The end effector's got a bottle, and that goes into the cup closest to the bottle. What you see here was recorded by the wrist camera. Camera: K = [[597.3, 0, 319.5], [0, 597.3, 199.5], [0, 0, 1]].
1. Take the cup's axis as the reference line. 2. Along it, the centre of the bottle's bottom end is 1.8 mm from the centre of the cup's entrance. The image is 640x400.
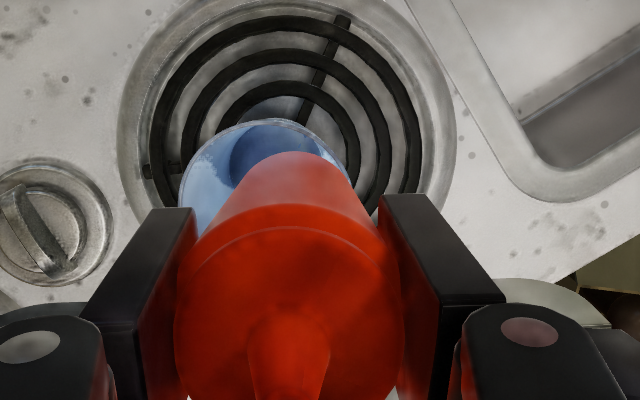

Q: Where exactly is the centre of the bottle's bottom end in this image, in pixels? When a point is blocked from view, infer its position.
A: (294, 212)
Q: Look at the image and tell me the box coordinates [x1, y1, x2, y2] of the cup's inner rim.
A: [182, 125, 351, 287]
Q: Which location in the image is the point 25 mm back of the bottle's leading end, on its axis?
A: (294, 233)
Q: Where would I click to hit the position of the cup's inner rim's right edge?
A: (350, 222)
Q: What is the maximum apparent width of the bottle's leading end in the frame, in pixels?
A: 123
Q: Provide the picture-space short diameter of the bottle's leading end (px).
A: 120
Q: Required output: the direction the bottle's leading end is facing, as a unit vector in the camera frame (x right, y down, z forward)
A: [-0.03, -0.17, 0.98]
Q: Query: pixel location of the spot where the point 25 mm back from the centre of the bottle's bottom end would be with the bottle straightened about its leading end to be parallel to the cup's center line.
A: (292, 242)
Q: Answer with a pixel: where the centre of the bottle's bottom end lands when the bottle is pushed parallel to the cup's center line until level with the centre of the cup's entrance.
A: (295, 210)
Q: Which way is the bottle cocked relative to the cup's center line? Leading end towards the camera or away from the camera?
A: Away
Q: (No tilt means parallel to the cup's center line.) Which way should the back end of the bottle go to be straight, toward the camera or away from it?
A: Away from the camera, by 5.1°.
